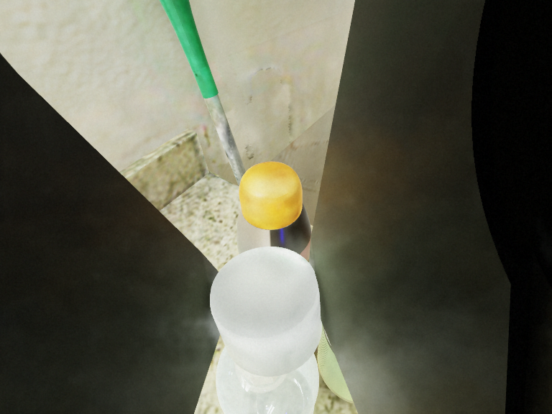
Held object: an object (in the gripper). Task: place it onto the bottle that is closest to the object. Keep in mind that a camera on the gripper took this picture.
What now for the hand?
Swing the object's top 3.1° right and 10.2° down in the image, pivoting on its bottom. Move the object 11 mm left and 9 mm up in the image. Then guide it straight on.
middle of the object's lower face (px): [272, 324]
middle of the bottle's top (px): [258, 349]
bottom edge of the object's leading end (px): [270, 377]
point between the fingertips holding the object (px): [263, 282]
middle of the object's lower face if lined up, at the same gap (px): [238, 297]
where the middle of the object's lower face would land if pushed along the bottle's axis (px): [282, 370]
